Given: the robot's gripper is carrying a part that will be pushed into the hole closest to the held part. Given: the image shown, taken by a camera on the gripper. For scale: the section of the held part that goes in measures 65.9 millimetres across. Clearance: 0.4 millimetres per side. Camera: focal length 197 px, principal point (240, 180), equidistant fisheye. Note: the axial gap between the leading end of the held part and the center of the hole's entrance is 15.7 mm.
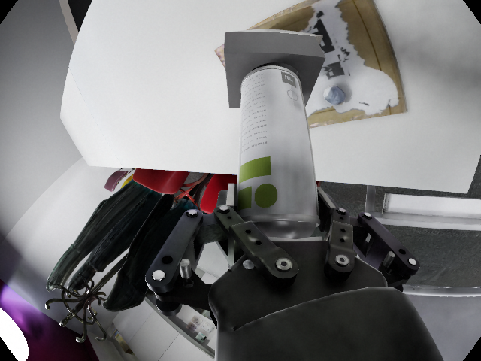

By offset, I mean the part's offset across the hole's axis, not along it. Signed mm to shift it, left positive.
-3 mm

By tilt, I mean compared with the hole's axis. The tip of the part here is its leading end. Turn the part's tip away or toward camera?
toward

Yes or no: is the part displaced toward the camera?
Yes

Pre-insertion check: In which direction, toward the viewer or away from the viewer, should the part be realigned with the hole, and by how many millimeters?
Away from the viewer, 8 mm

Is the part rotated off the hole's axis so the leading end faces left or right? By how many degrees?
2.9° right

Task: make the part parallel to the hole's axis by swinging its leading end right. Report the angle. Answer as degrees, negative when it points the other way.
-2.9

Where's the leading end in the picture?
(271, 89)

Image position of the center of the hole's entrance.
(273, 83)

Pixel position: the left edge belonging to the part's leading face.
(241, 93)

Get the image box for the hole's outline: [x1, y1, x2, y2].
[244, 62, 301, 101]

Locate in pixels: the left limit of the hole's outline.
(245, 88)

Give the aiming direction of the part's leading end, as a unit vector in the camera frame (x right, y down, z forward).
[0.04, -0.94, 0.35]

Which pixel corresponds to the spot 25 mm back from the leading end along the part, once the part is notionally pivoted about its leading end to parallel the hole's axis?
(274, 106)

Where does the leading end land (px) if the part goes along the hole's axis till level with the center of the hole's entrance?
(269, 79)
